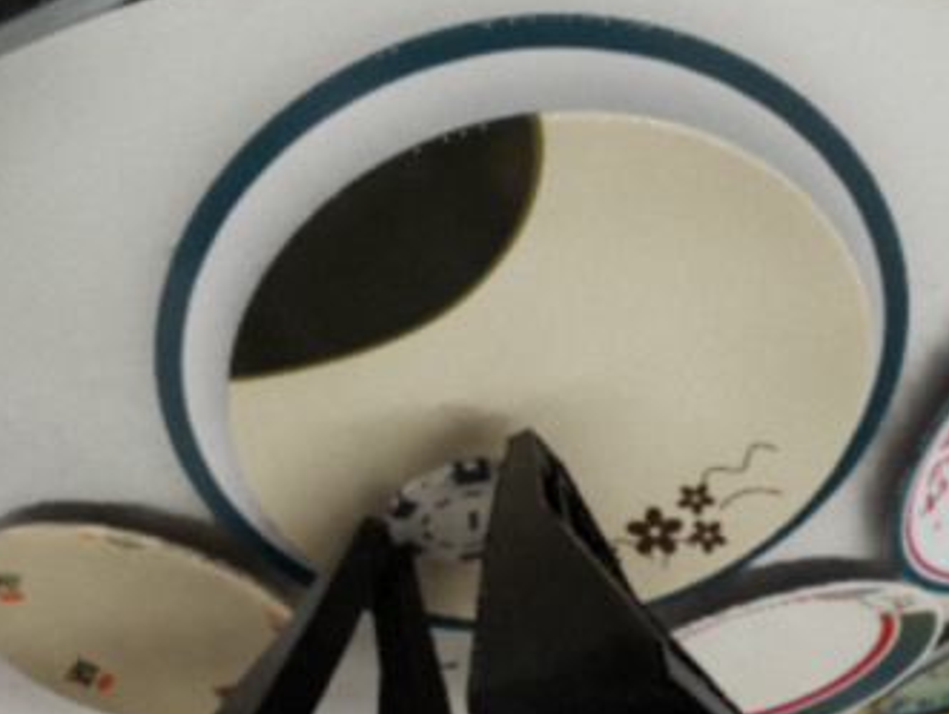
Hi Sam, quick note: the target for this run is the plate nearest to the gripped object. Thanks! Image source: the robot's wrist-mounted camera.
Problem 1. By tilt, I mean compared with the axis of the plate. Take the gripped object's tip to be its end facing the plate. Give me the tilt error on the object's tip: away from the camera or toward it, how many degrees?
Toward the camera, 9.2°
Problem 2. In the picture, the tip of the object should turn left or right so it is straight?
right
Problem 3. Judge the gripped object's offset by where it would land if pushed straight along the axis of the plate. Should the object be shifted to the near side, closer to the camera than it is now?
Yes
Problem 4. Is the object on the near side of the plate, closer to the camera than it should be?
No
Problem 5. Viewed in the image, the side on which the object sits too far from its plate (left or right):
Left
